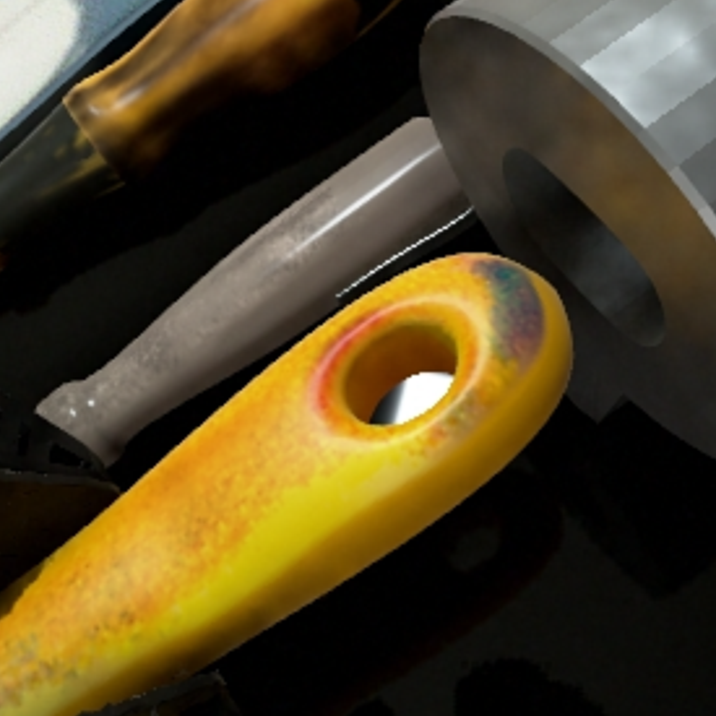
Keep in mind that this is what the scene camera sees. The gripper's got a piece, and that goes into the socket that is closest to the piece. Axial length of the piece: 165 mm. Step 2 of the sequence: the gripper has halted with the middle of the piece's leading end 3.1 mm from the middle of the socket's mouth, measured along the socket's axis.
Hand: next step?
Move the piece 2 mm toward the top of the picture and 3 mm nearer to the camera. Then guide it straight in.

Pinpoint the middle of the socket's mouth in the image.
x=578, y=247

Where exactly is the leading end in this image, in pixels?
x=553, y=289

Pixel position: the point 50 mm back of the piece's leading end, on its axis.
x=87, y=635

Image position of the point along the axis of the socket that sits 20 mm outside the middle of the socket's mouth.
x=391, y=381

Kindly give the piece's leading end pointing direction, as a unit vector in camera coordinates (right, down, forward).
[0.81, -0.58, 0.10]

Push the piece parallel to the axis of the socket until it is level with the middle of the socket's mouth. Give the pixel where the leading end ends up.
x=581, y=269

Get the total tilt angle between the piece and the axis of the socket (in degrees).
1.0 degrees
